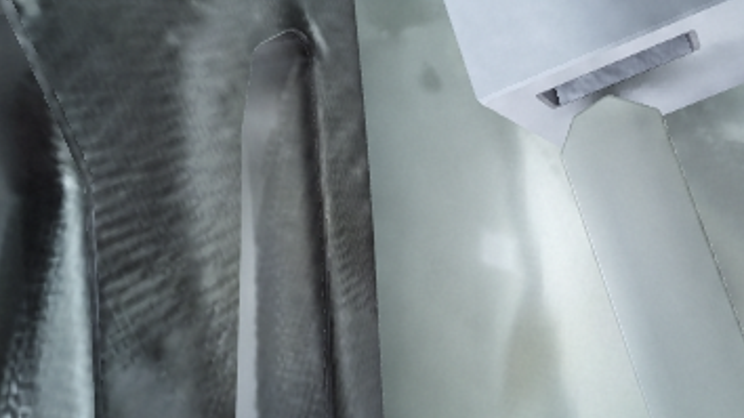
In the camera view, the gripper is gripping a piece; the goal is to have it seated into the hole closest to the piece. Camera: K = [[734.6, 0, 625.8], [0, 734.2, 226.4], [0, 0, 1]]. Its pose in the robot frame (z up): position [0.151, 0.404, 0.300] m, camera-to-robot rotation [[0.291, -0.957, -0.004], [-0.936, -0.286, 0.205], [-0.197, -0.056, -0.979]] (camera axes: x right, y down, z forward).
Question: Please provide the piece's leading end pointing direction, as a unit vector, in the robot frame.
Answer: [0.80, 0.60, -0.03]
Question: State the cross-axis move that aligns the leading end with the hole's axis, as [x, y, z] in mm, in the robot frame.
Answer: [2.8, -3.8, 3.1]
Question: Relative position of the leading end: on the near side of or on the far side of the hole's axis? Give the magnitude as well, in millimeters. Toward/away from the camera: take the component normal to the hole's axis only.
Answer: far side, 4 mm
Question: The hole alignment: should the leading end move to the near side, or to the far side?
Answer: near side
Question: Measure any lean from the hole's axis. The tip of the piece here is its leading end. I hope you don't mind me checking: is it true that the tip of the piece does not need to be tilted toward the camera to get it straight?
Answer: No
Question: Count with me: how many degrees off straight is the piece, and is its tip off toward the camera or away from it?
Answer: 1.7 degrees, away from the camera.
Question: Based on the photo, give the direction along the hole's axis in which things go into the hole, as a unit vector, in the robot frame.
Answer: [0.80, 0.60, 0.00]
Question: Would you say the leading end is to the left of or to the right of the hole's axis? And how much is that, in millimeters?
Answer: left, 4 mm
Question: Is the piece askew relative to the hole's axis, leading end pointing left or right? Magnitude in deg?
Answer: right, 0.2°
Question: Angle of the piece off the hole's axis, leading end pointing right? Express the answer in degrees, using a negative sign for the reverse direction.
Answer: 0.2
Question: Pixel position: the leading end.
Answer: (596, 101)
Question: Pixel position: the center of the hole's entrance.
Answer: (619, 71)
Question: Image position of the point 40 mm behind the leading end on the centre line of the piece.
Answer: (695, 383)
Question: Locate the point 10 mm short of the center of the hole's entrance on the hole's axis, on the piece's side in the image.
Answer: (644, 141)
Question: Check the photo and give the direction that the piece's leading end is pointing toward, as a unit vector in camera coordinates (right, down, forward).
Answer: [-0.32, -0.93, 0.15]
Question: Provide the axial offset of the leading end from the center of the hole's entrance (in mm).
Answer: 2 mm
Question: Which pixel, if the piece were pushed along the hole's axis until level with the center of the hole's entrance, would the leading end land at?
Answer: (592, 90)
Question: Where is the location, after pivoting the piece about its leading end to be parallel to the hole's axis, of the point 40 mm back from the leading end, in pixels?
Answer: (696, 382)
